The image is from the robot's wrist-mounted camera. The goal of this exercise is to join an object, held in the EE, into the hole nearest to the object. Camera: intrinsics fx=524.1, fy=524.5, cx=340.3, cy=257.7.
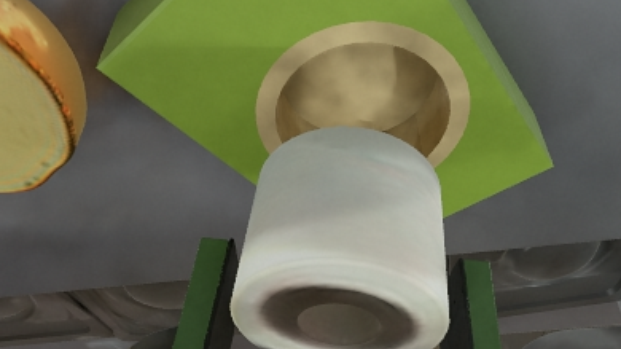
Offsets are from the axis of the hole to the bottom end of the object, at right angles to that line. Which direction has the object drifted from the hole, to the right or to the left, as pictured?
It has drifted to the left.
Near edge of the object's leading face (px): (342, 124)
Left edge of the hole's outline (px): (276, 128)
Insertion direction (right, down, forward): [-0.03, -0.82, 0.58]
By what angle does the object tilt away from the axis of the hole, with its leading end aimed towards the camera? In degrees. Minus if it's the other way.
-2
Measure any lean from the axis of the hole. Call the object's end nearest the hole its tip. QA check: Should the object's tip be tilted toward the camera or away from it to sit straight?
The tip should be tilted 2° toward the camera.
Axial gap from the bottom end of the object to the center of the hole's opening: 36.4 mm
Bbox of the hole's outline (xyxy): [275, 42, 449, 181]
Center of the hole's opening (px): (362, 121)
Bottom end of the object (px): (348, 197)
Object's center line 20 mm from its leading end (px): (344, 246)
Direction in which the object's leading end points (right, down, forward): [0.07, -0.80, 0.60]
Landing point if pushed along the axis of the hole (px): (344, 120)
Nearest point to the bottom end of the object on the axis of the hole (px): (368, 197)
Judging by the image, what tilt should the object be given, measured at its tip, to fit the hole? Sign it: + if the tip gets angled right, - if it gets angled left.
-5°
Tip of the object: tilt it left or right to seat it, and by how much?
Left by 5°
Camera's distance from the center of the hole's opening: 19.5 cm
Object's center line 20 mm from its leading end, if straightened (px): (351, 247)
